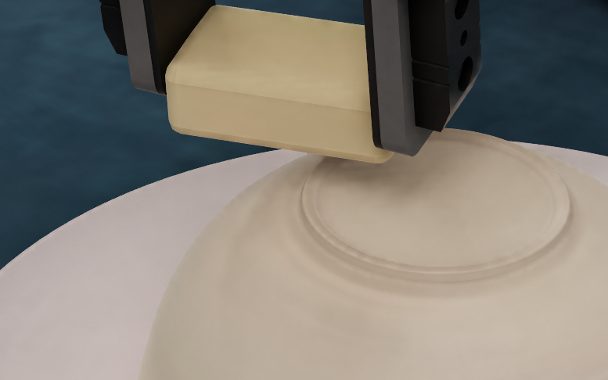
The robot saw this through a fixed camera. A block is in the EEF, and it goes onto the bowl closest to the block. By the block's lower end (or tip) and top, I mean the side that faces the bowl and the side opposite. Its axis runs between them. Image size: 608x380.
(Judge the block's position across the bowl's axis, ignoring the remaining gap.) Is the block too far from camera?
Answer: Yes

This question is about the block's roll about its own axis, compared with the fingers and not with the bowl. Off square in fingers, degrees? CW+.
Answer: -9°

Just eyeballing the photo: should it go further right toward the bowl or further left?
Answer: It should go further right.

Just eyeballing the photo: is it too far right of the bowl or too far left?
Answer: It's too far left.

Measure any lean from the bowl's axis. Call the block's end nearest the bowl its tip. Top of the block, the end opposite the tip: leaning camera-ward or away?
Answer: Camera-ward

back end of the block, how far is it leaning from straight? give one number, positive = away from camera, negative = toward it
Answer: -4°

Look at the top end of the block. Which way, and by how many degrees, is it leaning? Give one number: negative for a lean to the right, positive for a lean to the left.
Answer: +2°
